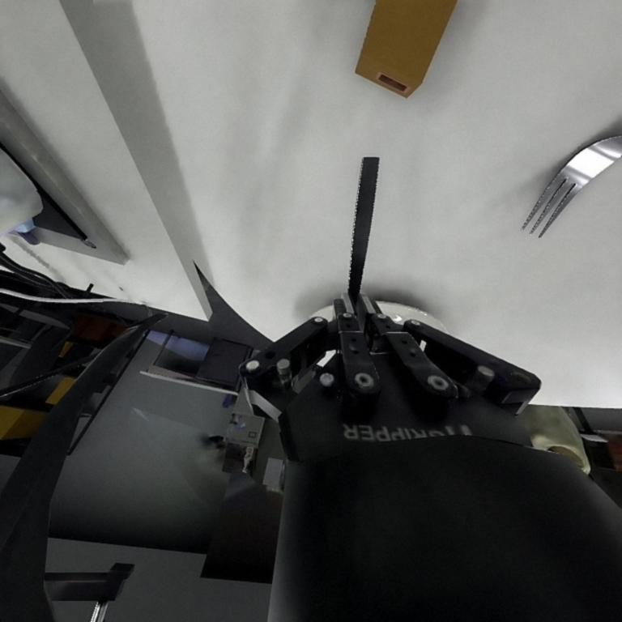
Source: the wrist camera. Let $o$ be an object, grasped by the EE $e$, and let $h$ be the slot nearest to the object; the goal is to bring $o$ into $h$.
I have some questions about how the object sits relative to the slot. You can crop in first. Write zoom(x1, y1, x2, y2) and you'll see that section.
zoom(280, 10, 510, 240)
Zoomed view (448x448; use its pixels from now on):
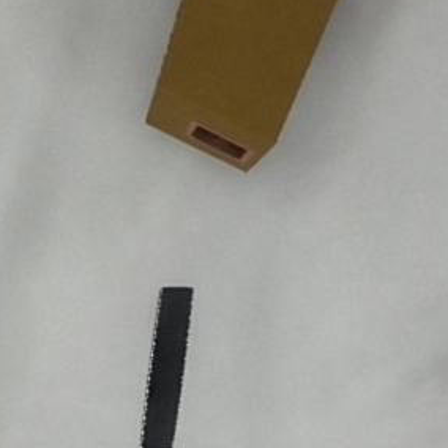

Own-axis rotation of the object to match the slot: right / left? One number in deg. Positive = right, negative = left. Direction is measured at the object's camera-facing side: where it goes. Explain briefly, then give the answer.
Across its leading end, its midline runs from (160, 287) to (193, 287)
Matched to the slot, that would run from (160, 287) to (193, 287)
So it's rolled about 0°
=> 0

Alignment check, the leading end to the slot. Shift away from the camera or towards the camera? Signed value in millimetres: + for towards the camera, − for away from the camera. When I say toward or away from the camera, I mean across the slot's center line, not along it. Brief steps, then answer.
Leading end at (176, 287), slot at (219, 143)
Gap along the axis ≈ 31.2 mm
Pushed straight in, it lands at (231, 147)
Its miss has a component of 0.9 px towards the camera
Scale that way ≈ 1.98 px/mm
Offset = 0.9 / 1.98 = 0.5 mm
=> -0.5

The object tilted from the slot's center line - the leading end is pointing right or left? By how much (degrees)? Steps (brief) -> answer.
Leading end at (176, 287)
30 mm back along its center line: (162, 396)
If it were straight, that would be at (136, 390)
The difference has a component of 26.2 px right
At about 2.87 px/mm, that's 26.2 / 2.87 = 9.1 mm
Its back end leans asin(9.1 / 30) = 18° that way, so its leading end points left
=> 18 deg left

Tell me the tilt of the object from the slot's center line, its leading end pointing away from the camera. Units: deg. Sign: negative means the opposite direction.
1
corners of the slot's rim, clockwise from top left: (197, 124), (248, 150), (239, 160), (190, 136)
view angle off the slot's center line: 71 deg
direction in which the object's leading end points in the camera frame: [0.01, -0.88, -0.48]
